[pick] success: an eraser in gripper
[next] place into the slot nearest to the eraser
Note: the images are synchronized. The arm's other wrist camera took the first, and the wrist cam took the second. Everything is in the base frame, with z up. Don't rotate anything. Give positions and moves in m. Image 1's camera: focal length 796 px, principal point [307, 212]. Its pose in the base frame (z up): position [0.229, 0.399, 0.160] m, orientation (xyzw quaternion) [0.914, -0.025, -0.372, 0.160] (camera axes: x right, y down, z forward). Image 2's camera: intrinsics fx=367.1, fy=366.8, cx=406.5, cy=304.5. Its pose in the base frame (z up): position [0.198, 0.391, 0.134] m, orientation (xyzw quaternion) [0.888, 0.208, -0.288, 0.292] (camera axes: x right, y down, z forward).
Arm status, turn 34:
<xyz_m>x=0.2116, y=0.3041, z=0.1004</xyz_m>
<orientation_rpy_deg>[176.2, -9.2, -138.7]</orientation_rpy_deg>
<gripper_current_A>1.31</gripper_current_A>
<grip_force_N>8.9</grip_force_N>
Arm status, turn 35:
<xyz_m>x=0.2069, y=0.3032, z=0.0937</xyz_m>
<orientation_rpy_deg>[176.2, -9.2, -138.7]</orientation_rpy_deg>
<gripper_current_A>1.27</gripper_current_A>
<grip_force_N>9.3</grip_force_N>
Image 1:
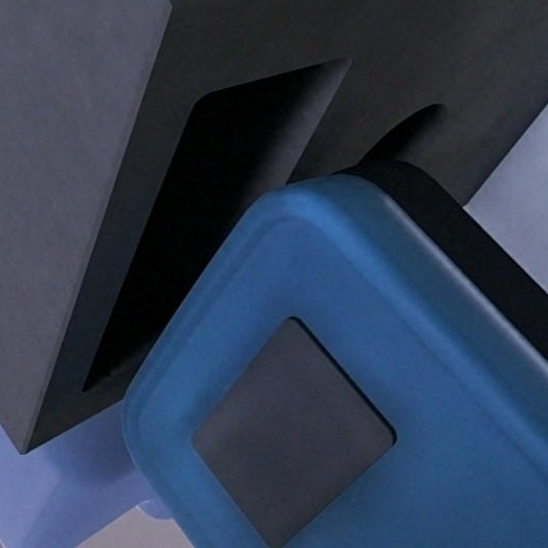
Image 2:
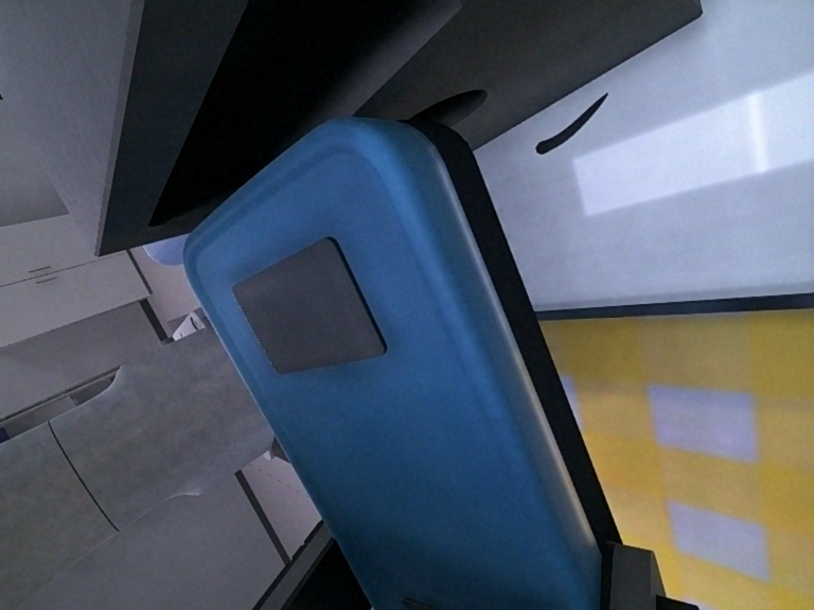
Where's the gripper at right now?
x=0.2069, y=0.3032, z=0.0937

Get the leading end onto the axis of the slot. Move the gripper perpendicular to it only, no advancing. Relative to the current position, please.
x=0.0064, y=0.0067, z=0.0070

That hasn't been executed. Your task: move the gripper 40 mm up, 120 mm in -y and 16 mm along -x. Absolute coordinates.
x=0.1909, y=0.1832, z=0.1337
